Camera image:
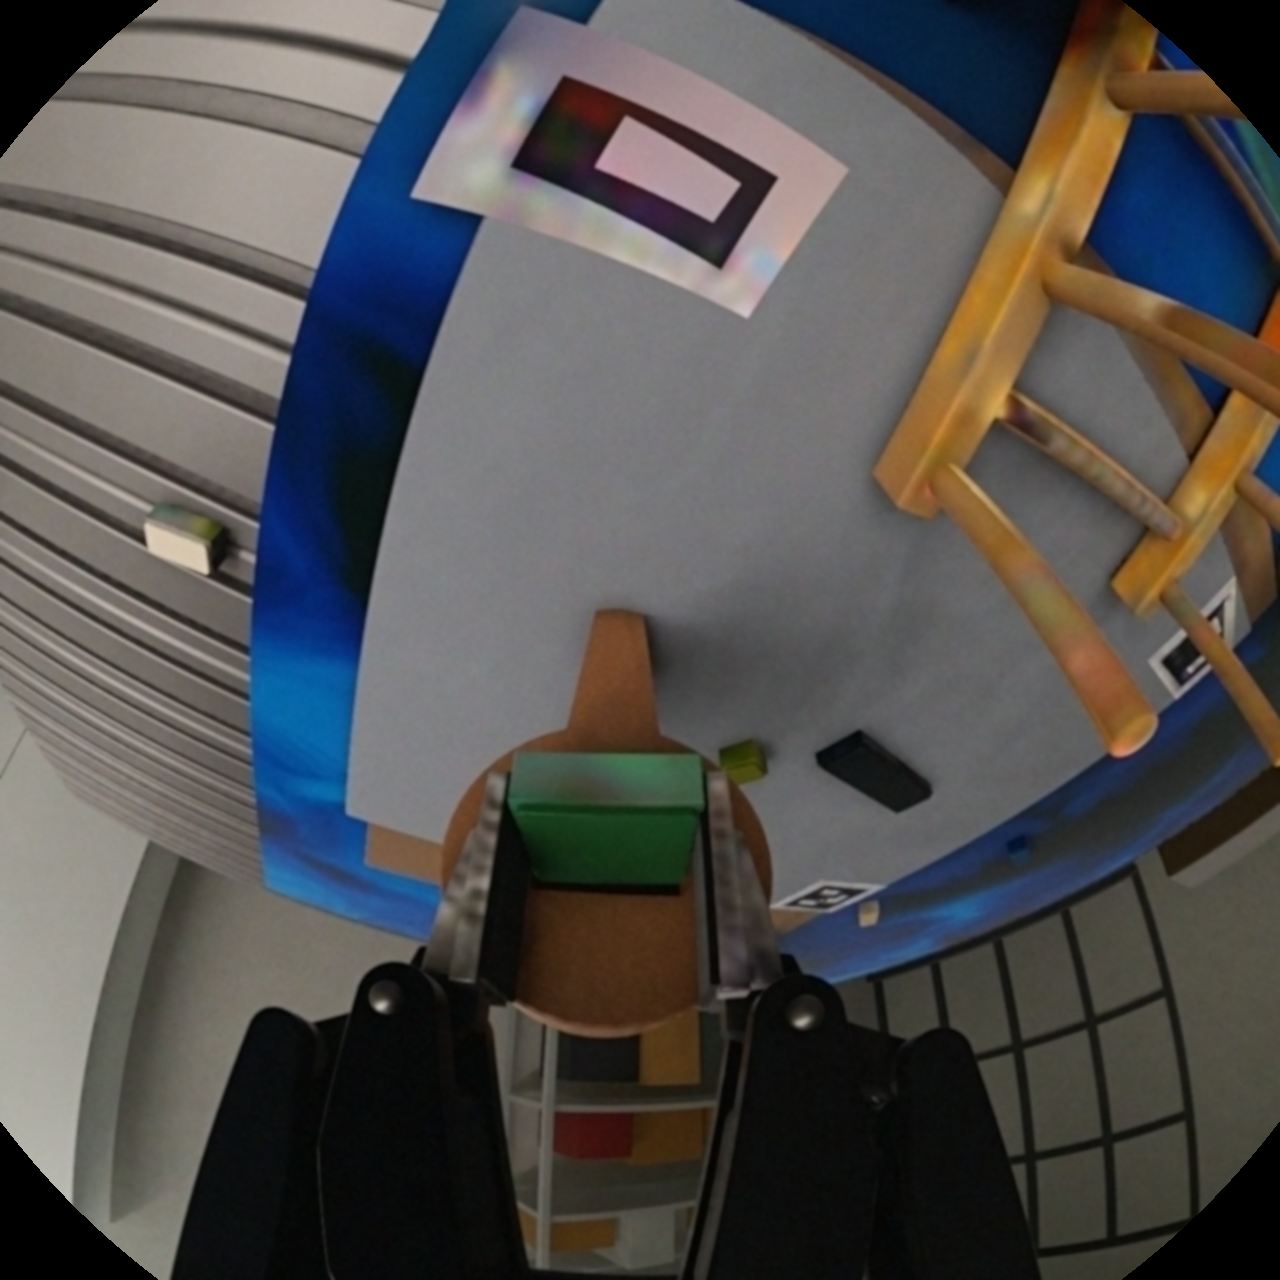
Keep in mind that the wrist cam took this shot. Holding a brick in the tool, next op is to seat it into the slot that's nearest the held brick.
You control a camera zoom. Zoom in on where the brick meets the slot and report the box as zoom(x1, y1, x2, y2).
zoom(410, 690, 730, 1010)
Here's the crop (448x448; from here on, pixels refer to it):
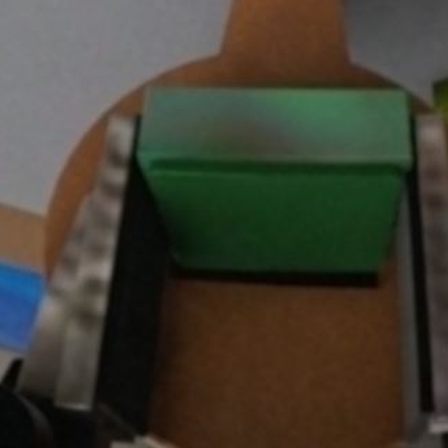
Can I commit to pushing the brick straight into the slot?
No. Swing the brick's rear end 4° right and 2° to the near side, pivoting on its leading end. Shift the brick 1.8 mm to the far side. Then guide it straight in.
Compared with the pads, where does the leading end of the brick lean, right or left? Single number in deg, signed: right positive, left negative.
-2
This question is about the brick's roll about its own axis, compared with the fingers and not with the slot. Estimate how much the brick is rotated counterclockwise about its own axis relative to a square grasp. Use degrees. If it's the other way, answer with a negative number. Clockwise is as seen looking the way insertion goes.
+1
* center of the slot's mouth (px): (276, 238)
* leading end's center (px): (281, 239)
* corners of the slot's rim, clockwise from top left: (167, 186), (389, 198), (392, 288), (156, 276)
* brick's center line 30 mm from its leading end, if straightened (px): (290, 147)
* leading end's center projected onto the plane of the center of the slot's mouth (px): (280, 249)
